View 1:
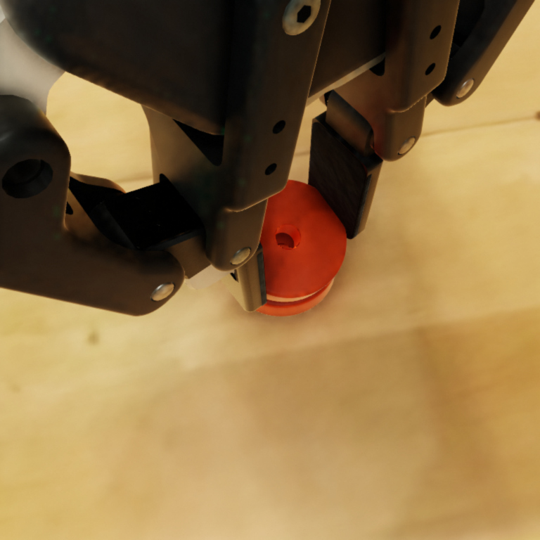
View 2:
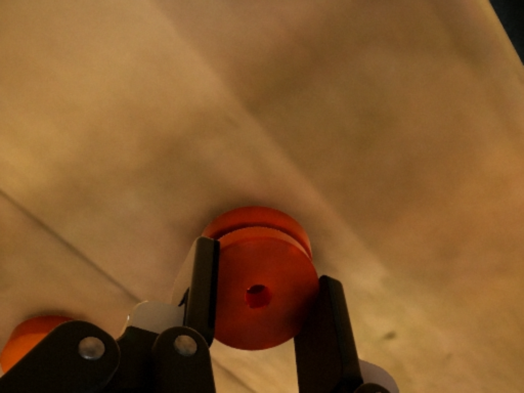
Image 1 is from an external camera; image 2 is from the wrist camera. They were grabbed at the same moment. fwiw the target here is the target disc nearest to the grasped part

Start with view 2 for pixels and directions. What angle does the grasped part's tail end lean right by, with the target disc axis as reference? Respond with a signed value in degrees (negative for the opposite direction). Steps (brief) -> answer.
Leading end at [253, 282]
10 mm back along its center line: [258, 298]
If it were straight, that would be at [254, 305]
The difference has a component of 4.6 px right
At about 3.45 px/mm, that's 4.6 / 3.45 = 1.3 mm
Its tail end leans asin(1.3 / 10) = 7° that way, so its leading end points left
So: 7

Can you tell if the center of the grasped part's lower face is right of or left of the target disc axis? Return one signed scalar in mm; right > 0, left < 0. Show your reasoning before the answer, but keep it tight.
Leading end at [253, 282], target disc at [254, 269]
Gap along the axis ≈ 6.4 mm
Pushed straight on, it lands at [253, 268]
Its miss has a component of 0.6 px left
Scale that way ≈ 3.16 px/mm
Offset = 0.6 / 3.16 = 0.2 mm
So: -0.2

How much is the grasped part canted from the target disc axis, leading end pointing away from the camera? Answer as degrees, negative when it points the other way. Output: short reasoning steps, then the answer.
Leading end at [253, 282]
10 mm back along its center line: [258, 298]
If it were straight, that would be at [254, 305]
The difference has a component of 6.6 px towards the camera
At about 2.53 px/mm, that's 6.6 / 2.53 = 2.6 mm
Its tail end leans asin(2.6 / 10) = 15° that way, so its leading end points away from the camera
So: 15

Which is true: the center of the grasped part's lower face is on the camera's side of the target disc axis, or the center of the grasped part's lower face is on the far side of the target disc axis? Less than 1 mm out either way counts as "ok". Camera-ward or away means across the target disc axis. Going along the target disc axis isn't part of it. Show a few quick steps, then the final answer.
View 2: leading end at [253, 282], target disc at [254, 269]
View 1: leading end at [282, 244], target disc at [281, 254]
Let g be the gap along the axis, d the offset away from view 2's camera, and s the offset to the right in view 2
s ≈ -0.2 mm
In view 2 it looks 4.0 mm out along the axis: 0.65 g + 0.76 d = 4.0
In view 1 it looks 0.3 mm across the axis (right is positive): -0.9 d - 0.44 s = 0.3
Solving: g = 6.4 mm, d = -0.2 mm
So: ok
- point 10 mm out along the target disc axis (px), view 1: [281, 238]
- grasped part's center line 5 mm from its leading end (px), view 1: [285, 240]
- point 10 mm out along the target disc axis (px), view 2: [254, 291]
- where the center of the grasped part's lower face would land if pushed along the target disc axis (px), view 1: [282, 253]
